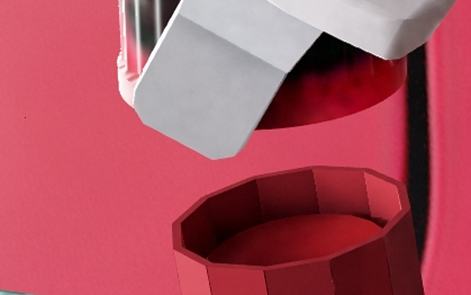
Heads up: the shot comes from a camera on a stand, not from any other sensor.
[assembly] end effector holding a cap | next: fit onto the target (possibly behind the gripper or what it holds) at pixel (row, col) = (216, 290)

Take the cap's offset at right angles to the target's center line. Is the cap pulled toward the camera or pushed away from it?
pushed
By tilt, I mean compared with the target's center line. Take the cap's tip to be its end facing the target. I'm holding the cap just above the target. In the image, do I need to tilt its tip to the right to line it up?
Yes
